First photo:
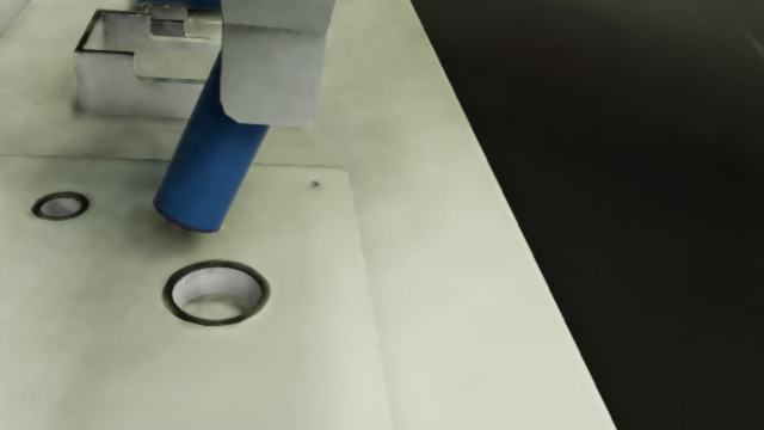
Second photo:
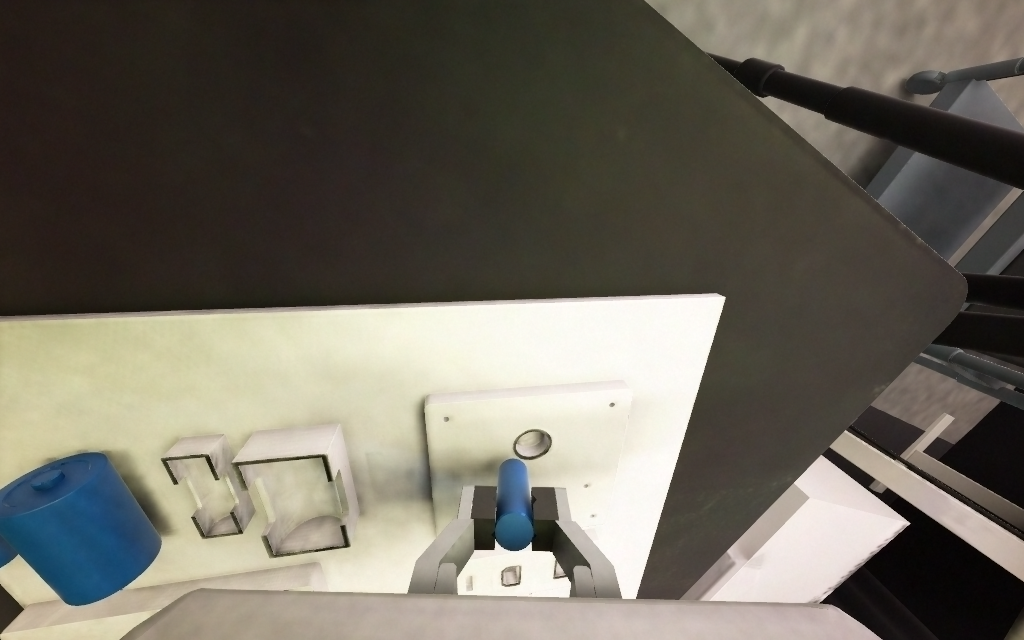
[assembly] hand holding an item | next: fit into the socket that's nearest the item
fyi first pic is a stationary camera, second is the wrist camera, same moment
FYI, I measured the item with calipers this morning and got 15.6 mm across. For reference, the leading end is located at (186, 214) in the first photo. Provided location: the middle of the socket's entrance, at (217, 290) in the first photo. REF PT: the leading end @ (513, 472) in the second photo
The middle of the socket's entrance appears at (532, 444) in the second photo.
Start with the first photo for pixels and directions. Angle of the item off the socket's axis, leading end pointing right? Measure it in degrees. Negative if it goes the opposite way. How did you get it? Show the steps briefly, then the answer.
Leading end at (186, 214)
20 mm back along its center line: (224, 135)
If it were straight, that would be at (184, 132)
The difference has a component of 39.8 px right
At about 4.95 px/mm, that's 39.8 / 4.95 = 8.0 mm
Its back end leans asin(8.0 / 20) = 24° that way, so its leading end points left
Final answer: -24

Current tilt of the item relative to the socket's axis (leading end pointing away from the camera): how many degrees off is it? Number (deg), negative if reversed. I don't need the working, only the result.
-8

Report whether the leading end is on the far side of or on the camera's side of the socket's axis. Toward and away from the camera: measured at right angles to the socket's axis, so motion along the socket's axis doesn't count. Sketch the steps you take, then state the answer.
The first photo: leading end at (186, 214), socket at (217, 290)
The second photo: leading end at (513, 472), socket at (532, 444)
Let g be the gap along the axis, d the offset away from the first photo's camera, and s the offset to the right in the first photo
s ≈ -6.2 mm
In the first photo it looks 16.6 mm out along the axis: 0.78 g + 0.63 d + 0.01 s = 16.6
In the second photo it looks -14.1 mm across the axis (right is positive): -0.98 d + 0.2 s = -14.1
Solving: g = 10.8 mm, d = 13.1 mm
Final answer: far side
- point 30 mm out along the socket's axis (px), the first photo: (216, 168)
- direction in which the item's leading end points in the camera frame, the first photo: [-0.47, 0.83, 0.29]
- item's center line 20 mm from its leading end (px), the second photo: (513, 492)
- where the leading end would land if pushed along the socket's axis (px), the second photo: (509, 456)
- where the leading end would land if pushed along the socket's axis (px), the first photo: (187, 255)

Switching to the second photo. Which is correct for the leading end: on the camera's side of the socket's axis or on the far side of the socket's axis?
far side

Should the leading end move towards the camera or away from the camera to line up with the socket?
towards
